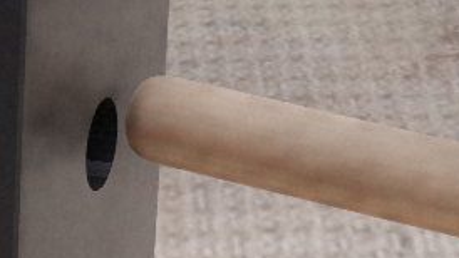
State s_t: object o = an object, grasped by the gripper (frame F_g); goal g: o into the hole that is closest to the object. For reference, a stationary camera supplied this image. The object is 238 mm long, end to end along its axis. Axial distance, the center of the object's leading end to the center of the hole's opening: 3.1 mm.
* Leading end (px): x=134, y=112
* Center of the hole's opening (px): x=102, y=144
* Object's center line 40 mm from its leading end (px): x=355, y=164
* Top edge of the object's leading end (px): x=142, y=76
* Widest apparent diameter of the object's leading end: 73 px
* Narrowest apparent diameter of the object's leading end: 27 px
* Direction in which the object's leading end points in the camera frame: [-0.91, -0.23, 0.35]
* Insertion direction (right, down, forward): [-0.95, -0.14, 0.27]
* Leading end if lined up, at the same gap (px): x=119, y=146
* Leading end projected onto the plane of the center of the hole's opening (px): x=117, y=110

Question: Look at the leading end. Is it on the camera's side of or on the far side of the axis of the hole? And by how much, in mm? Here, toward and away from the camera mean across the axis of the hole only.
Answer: Far side, 6.2 mm

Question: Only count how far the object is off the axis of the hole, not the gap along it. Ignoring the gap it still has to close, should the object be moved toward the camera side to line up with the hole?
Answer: Yes

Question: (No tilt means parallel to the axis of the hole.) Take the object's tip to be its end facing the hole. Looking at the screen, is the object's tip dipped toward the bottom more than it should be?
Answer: No

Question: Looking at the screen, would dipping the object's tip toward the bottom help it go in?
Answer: Yes

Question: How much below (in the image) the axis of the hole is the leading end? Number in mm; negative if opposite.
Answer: -6.0

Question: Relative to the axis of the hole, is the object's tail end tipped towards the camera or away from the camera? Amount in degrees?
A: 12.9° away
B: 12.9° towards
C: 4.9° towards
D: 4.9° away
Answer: C
